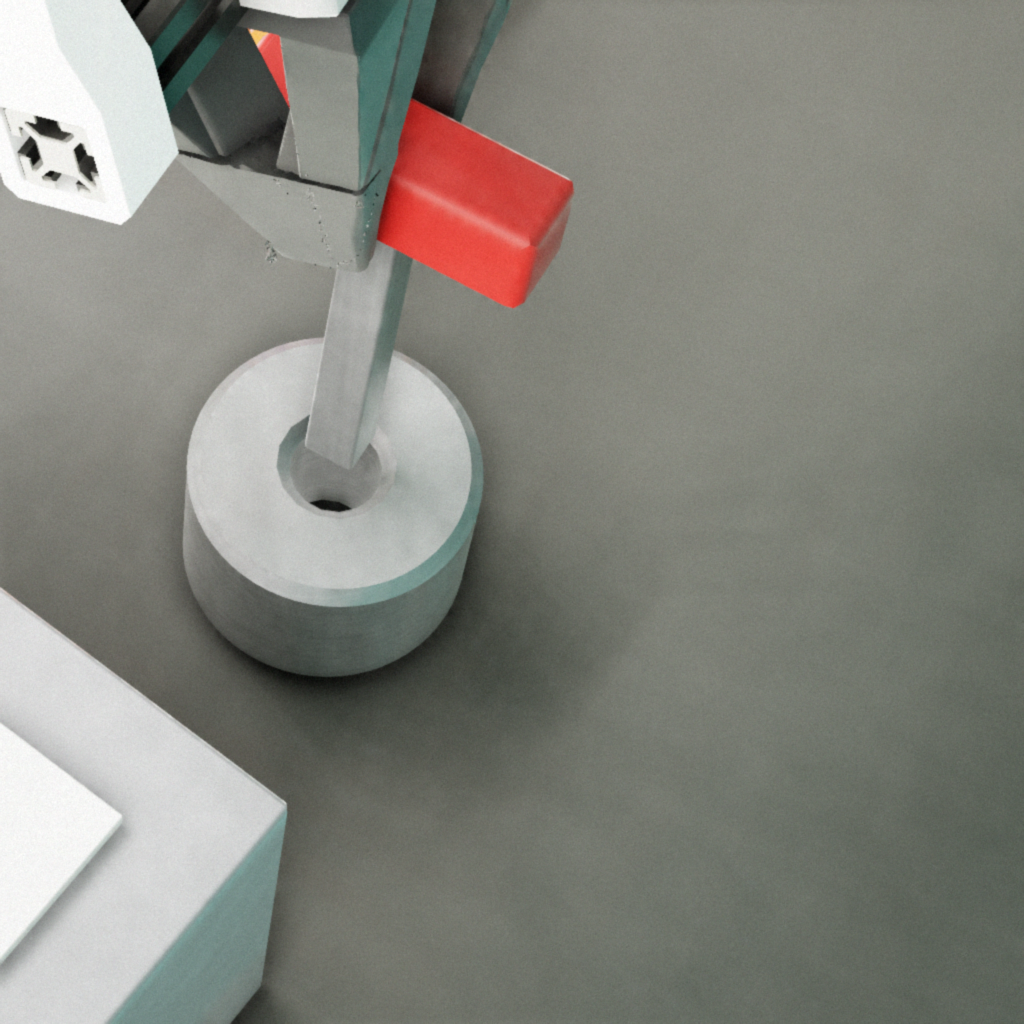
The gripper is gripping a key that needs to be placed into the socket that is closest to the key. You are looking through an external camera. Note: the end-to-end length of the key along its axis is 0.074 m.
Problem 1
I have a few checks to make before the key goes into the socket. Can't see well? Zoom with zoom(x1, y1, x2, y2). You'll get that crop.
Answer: zoom(220, 300, 480, 560)
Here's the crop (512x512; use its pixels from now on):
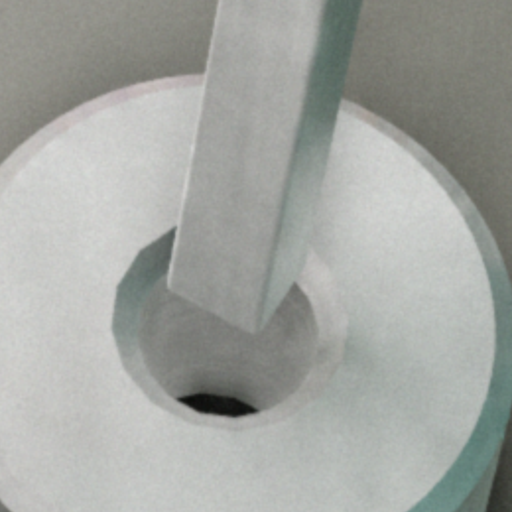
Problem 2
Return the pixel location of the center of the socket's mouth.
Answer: x=229, y=323
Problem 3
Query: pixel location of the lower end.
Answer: x=235, y=278
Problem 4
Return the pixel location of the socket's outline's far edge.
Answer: x=244, y=225
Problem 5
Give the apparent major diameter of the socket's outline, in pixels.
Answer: 219 px
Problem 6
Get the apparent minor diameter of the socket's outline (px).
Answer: 196 px
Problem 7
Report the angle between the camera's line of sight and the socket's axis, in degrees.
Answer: 25°
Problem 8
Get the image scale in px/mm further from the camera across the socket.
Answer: 12.1
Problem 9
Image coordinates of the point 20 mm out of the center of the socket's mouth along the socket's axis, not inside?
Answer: x=247, y=206
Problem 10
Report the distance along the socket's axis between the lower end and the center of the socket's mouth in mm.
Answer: 4.6 mm
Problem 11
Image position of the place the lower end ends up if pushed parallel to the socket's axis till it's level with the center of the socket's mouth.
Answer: x=231, y=304
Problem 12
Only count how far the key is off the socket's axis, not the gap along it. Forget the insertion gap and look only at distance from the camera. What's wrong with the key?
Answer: Too far from the camera.
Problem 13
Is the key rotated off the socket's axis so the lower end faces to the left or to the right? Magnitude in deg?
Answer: left, 2°
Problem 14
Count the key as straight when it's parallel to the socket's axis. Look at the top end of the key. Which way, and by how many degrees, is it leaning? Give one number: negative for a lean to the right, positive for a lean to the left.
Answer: -2°
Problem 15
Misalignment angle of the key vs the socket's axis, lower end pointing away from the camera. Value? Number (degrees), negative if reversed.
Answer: -8
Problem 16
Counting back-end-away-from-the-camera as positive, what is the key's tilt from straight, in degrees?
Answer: 8 degrees
